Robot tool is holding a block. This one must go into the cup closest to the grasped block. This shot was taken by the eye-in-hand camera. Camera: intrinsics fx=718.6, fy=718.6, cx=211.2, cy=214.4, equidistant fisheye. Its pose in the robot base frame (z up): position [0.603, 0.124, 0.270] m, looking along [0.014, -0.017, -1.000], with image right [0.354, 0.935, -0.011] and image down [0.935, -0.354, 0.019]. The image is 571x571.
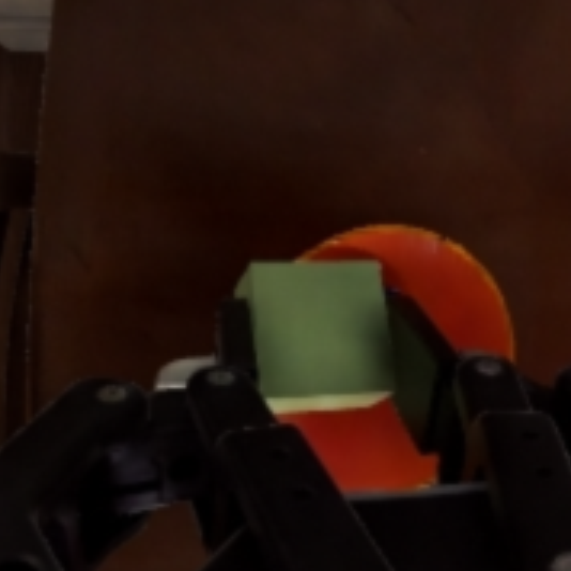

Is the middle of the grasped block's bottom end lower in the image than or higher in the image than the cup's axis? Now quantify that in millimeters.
higher, 8.1 mm
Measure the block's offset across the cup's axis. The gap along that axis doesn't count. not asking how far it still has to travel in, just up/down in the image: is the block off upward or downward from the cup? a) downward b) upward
b
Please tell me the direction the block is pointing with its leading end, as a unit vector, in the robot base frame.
[0.36, -0.31, -0.88]
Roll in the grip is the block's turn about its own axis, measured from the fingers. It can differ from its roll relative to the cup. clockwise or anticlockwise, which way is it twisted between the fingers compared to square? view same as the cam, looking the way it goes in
anticlockwise
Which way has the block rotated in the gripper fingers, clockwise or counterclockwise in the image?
Counterclockwise
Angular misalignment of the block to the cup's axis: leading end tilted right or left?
left
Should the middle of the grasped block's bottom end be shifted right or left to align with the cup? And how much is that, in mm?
right, 24.2 mm
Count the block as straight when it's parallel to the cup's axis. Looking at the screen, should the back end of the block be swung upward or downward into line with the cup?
downward
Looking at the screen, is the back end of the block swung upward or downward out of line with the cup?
upward
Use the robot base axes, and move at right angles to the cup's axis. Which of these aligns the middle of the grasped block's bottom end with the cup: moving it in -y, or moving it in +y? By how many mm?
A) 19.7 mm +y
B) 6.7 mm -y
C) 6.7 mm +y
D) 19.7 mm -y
A
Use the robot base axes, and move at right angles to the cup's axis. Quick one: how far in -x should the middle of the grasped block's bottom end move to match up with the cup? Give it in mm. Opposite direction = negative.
-16.1
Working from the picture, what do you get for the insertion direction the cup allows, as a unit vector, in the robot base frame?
[0.00, 0.00, -1.00]
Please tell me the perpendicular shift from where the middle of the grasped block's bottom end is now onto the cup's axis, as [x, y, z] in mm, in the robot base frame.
[16.1, 19.7, 0.0]
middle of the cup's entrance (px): (384, 367)
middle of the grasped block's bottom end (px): (301, 348)
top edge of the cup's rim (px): (387, 230)
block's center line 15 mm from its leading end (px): (319, 331)
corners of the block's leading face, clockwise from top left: (234, 289), (352, 287), (368, 407), (244, 415)
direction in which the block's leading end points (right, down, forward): [-0.16, 0.43, 0.89]
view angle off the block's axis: 22°
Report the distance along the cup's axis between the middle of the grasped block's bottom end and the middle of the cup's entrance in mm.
Can't tell exactly at this size: probably 5 to 25 mm. A closer look would help.
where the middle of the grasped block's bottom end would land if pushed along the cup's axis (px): (296, 339)
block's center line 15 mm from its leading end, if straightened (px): (309, 362)
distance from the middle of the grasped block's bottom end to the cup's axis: 25.5 mm
